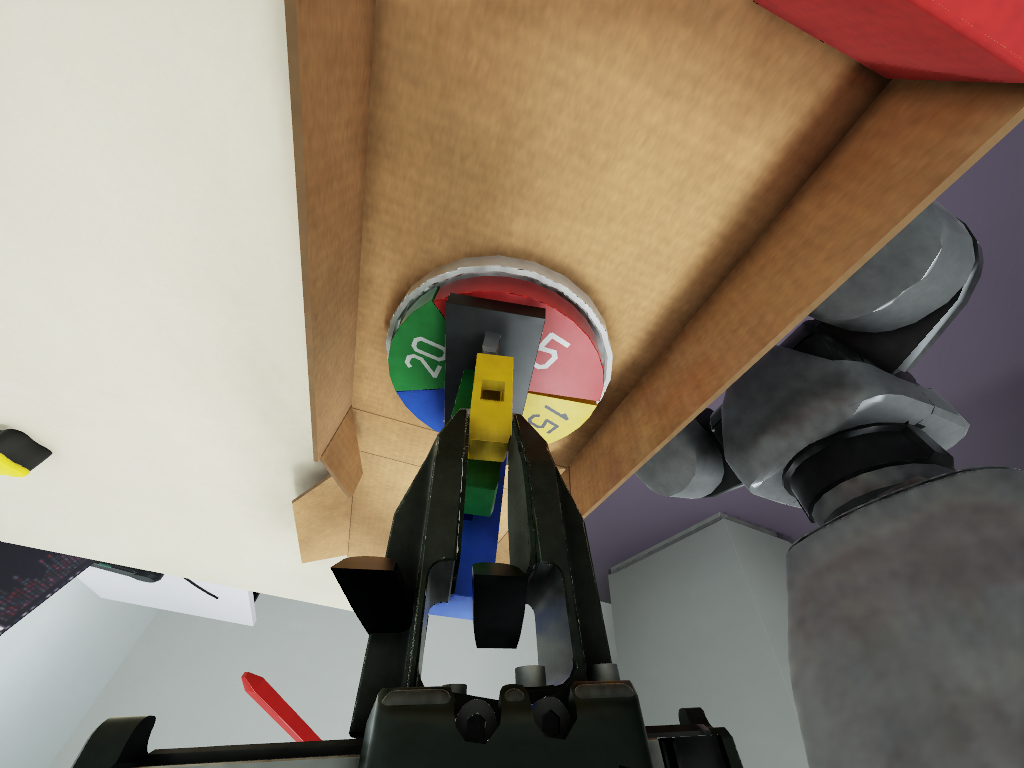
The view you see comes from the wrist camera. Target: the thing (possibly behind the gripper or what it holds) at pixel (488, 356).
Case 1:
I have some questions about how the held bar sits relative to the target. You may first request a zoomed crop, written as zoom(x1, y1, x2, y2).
zoom(430, 310, 540, 420)
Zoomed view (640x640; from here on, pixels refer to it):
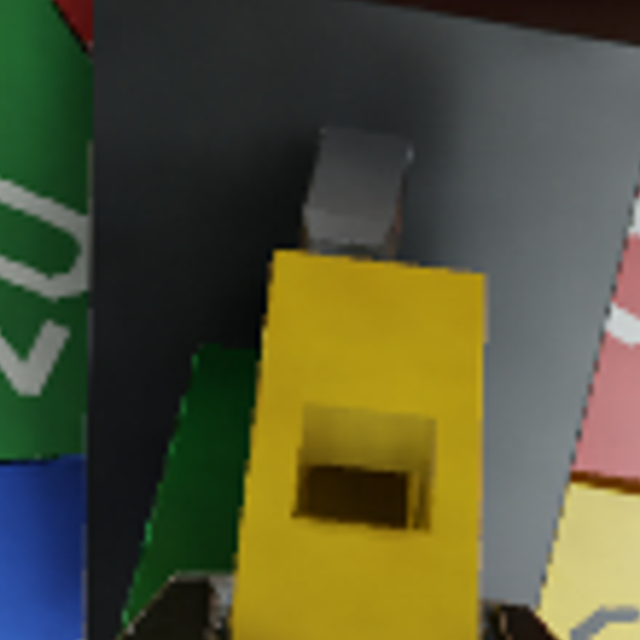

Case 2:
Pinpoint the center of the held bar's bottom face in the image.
[369, 333]

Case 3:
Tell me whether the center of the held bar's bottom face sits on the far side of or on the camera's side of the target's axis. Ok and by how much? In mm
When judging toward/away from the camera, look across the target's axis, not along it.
2.9 mm to the far side

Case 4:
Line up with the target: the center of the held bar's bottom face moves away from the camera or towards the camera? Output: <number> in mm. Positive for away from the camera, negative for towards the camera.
-2.9

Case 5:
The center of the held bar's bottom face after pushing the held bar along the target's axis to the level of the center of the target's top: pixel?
[373, 309]

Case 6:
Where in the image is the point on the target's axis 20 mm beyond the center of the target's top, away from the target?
[301, 474]

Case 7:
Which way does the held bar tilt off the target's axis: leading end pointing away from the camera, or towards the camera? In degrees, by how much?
4 deg towards

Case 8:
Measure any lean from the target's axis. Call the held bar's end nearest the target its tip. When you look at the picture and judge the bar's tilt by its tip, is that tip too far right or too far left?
The tip is too far left.

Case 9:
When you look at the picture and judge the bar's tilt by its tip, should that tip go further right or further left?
The tip should go further right.

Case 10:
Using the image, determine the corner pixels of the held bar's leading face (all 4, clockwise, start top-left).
[274, 246], [485, 271], [456, 413], [260, 391]

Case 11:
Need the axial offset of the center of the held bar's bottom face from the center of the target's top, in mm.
2.5

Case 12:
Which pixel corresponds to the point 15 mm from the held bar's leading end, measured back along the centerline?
[357, 499]

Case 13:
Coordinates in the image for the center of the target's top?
[342, 271]
